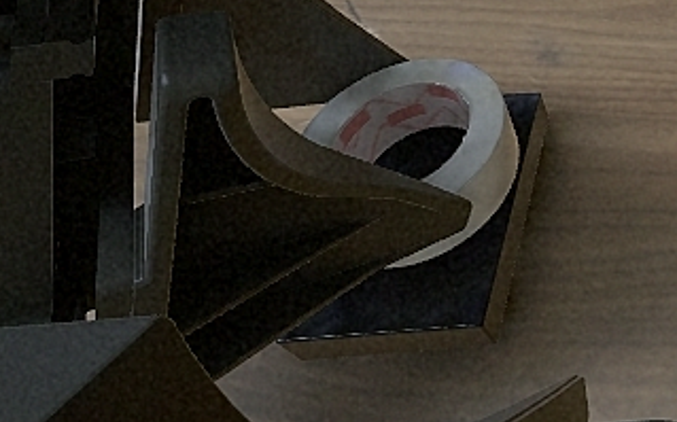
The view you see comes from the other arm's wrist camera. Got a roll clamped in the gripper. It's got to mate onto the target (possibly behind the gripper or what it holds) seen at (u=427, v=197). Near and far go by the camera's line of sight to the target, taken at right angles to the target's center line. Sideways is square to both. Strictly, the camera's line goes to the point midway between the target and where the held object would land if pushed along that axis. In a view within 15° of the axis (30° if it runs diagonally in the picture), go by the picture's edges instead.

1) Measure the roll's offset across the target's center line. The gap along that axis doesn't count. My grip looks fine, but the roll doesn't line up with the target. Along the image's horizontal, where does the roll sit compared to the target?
To the right of it.
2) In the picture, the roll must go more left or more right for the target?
More left
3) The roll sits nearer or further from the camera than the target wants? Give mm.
Further, 1.9 mm.
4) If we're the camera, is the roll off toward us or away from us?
away from us
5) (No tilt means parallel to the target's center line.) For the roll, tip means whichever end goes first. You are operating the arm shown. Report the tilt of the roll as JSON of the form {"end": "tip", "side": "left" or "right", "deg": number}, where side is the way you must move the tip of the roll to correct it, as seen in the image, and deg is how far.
{"end": "tip", "side": "right", "deg": 3}
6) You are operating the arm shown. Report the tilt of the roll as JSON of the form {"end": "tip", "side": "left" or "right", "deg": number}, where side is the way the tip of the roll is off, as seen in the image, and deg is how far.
{"end": "tip", "side": "left", "deg": 3}
